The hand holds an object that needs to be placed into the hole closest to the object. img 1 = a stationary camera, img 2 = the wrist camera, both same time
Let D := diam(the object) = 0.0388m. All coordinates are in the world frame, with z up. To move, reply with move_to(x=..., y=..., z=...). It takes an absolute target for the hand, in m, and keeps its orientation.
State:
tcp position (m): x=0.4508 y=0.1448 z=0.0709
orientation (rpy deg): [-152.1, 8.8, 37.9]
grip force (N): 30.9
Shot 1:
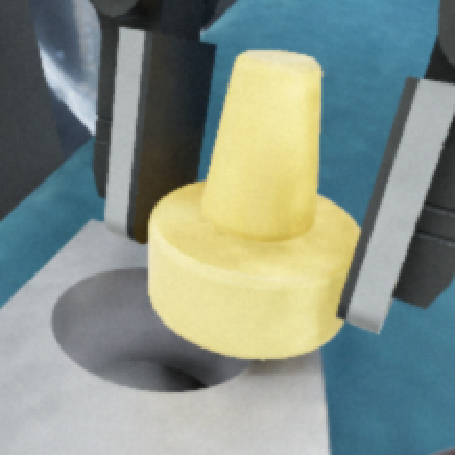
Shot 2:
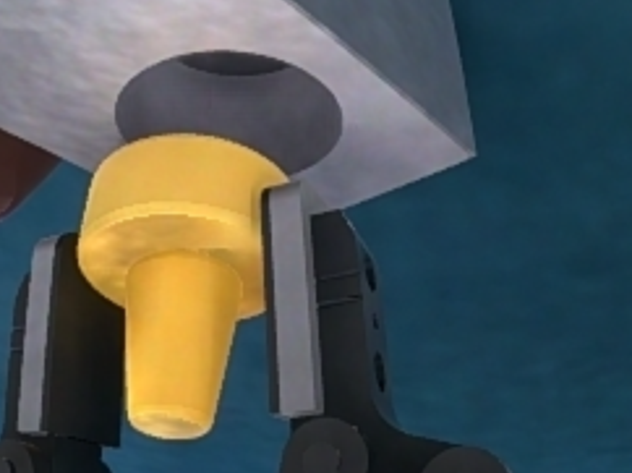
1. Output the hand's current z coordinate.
0.0709 m
